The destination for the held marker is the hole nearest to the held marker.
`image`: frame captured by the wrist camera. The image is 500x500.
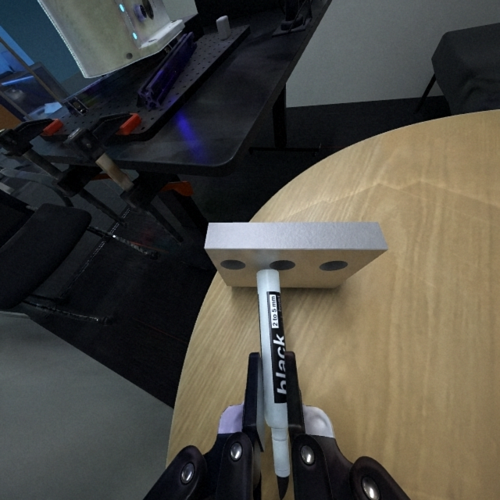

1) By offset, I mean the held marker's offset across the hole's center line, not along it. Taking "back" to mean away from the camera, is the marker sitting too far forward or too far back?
too far back
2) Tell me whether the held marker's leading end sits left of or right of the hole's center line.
Left
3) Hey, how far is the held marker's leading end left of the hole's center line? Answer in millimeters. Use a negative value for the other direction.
+12.1
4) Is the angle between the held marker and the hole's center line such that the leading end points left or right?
Left
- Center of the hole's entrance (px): (282, 265)
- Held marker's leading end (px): (267, 273)
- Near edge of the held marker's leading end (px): (266, 268)
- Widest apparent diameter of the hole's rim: 26 px
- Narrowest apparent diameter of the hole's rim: 10 px
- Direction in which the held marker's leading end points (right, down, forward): [-0.02, -0.87, 0.48]
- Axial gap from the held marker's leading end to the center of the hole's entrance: 3.7 mm
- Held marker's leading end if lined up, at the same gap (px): (282, 269)
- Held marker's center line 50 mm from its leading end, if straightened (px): (268, 340)
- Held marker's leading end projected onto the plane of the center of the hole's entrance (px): (267, 268)
